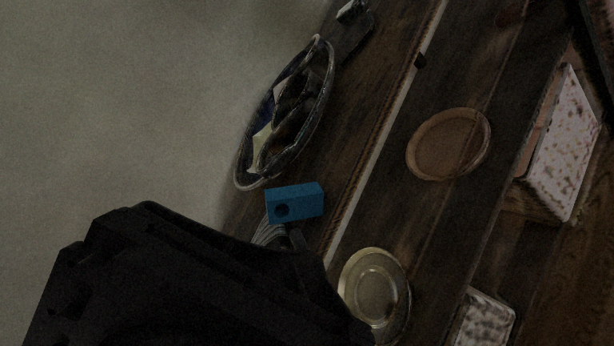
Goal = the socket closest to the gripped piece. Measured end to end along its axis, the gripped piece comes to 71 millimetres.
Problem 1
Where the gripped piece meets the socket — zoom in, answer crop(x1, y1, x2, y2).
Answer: crop(240, 180, 340, 280)
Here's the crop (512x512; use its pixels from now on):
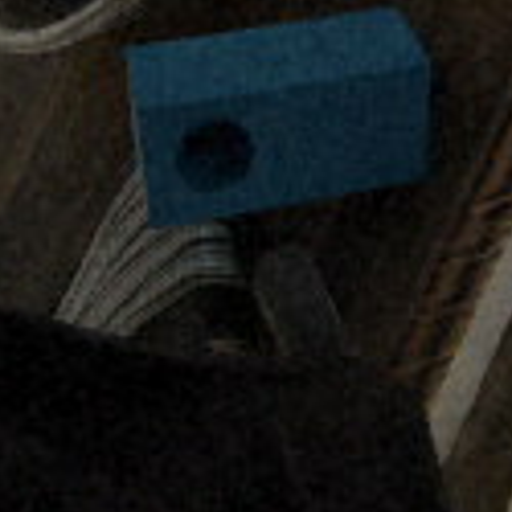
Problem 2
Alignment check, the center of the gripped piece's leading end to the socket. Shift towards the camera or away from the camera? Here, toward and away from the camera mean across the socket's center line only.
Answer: Towards
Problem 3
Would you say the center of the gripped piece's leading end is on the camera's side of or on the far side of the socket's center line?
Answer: Far side
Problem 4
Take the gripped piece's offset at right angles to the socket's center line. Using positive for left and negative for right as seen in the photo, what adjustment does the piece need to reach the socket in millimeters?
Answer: +5 mm
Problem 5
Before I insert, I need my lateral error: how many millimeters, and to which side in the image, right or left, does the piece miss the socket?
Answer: 5 mm, right
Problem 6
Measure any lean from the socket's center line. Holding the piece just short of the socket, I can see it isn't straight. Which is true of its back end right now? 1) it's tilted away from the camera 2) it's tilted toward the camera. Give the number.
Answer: 1
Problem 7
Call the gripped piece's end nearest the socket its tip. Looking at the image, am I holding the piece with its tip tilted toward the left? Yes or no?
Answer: Yes
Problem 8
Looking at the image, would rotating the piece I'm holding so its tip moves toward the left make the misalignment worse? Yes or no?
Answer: Yes
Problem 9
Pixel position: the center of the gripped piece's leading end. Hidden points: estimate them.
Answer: (277, 266)
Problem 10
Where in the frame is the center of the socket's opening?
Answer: (214, 156)
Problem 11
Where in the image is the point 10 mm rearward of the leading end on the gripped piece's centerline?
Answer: (299, 309)
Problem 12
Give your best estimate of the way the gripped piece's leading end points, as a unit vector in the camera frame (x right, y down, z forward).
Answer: [-0.39, -0.50, 0.78]
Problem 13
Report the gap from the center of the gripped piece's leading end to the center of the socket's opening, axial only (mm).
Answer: 28
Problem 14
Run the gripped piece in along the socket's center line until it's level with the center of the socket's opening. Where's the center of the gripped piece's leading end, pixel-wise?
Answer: (245, 166)
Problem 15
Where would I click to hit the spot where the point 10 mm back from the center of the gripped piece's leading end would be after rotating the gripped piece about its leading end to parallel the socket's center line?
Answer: (291, 307)
